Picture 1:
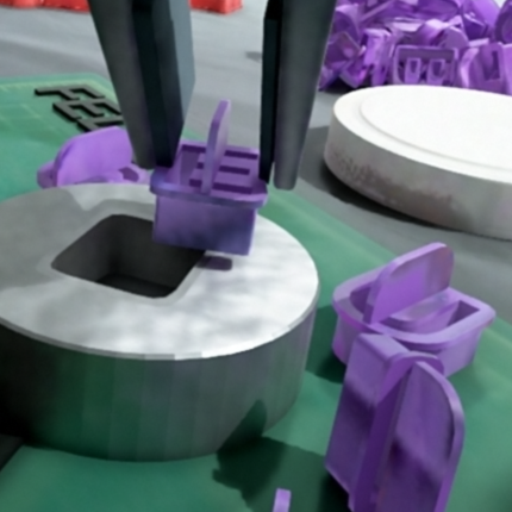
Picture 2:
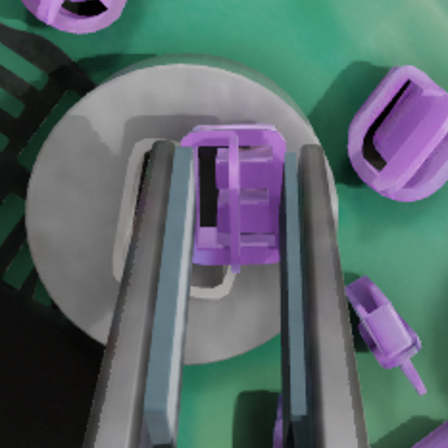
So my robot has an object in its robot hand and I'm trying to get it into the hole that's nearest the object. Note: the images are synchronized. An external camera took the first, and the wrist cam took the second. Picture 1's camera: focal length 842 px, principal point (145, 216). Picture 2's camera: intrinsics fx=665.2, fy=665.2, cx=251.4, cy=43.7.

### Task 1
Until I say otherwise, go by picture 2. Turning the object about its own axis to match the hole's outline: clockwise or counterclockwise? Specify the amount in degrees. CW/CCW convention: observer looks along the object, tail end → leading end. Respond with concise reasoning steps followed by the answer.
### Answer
Across its leading end, its midline runs from (193, 180) to (279, 178)
Matched to the hole, that would run from (193, 171) to (278, 186)
So it's rolled about 11° counterclockwise
So: Clockwise, 11°

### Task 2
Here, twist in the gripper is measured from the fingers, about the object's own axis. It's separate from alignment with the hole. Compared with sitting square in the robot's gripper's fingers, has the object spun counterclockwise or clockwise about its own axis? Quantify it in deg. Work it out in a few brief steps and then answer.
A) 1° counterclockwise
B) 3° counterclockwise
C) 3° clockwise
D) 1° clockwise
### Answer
Across its leading end, its midline runs from (193, 180) to (279, 178)
Square in the fingers, that would run from (193, 178) to (279, 180)
So it's rolled about 3° counterclockwise
So: B

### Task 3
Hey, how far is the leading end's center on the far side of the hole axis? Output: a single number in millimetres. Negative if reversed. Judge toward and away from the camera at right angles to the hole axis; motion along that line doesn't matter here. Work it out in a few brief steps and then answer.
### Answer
Picture 2: leading end at (236, 179), hole at (182, 219)
Picture 1: leading end at (208, 222), hole at (136, 252)
Let g be the gap along the axis, d the offset away from picture 2's camera, and s the offset to the right in picture 2
s ≈ 10.5 mm
In picture 2 it looks -10.4 mm out along the axis: 0.37 g + 0.93 d - 0.09 s = -10.4
In picture 1 it looks 6.9 mm out along the axis: 0.89 g - 0.43 d - 0.14 s = 6.9
Solving: g = 3.8 mm, d = -11.7 mm
So: -11.7

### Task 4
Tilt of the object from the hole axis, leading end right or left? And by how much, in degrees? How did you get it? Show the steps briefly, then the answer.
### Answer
Leading end at (236, 179)
20 mm back along its center line: (234, 215)
If it were straight, that would be at (236, 213)
The difference has a component of 1.2 px left
At about 5.45 px/mm, that's 1.2 / 5.45 = 0.2 mm
Its tail end leans asin(0.2 / 20) = 1° that way, so its leading end points right
So: Right, 1°

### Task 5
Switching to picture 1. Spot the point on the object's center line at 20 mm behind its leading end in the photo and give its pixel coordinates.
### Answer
(219, 125)

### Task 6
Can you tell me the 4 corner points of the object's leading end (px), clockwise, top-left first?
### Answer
(173, 193), (260, 205), (250, 257), (150, 241)

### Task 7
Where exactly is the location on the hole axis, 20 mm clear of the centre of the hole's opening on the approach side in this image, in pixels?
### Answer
(144, 152)

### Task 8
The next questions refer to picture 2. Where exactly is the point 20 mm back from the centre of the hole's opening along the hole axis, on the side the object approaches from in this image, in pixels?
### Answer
(173, 259)

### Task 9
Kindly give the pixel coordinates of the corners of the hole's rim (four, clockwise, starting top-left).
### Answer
(140, 145), (247, 164), (223, 291), (118, 274)

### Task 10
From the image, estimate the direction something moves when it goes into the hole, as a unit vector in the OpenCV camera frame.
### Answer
[-0.02, -0.11, 0.99]

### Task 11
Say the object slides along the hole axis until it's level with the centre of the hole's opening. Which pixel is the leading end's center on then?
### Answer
(236, 173)

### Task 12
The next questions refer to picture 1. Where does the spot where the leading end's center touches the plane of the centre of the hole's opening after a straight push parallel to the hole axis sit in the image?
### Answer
(206, 240)

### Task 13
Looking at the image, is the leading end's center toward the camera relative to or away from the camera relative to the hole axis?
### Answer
Away

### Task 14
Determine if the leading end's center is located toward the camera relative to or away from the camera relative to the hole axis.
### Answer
Away
